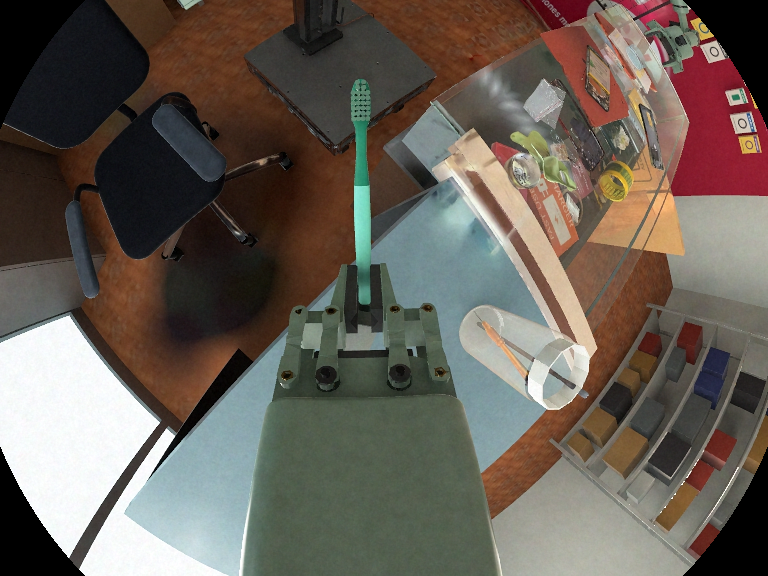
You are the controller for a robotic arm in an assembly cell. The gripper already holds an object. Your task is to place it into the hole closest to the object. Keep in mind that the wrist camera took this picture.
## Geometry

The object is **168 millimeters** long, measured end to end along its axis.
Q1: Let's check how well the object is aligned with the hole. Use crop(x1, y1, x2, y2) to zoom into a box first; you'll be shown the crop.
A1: crop(320, 250, 420, 350)
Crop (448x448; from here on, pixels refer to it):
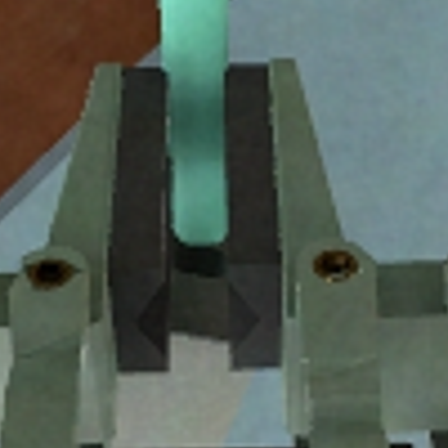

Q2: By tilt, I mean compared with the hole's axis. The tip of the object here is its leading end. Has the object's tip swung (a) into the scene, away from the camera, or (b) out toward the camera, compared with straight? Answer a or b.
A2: a

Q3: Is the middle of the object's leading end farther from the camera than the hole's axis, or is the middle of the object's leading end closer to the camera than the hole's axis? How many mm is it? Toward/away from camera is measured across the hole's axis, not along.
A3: 4.5 mm farther

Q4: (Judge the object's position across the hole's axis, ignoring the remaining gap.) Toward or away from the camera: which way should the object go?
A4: Toward the camera
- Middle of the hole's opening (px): [191, 257]
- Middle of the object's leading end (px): [202, 241]
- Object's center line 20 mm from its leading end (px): [199, 152]
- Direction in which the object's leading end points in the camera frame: [-0.01, 0.81, 0.59]
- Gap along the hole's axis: 1.0 mm
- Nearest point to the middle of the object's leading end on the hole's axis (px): [193, 253]
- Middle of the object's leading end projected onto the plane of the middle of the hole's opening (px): [200, 245]
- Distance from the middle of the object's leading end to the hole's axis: 4.5 mm
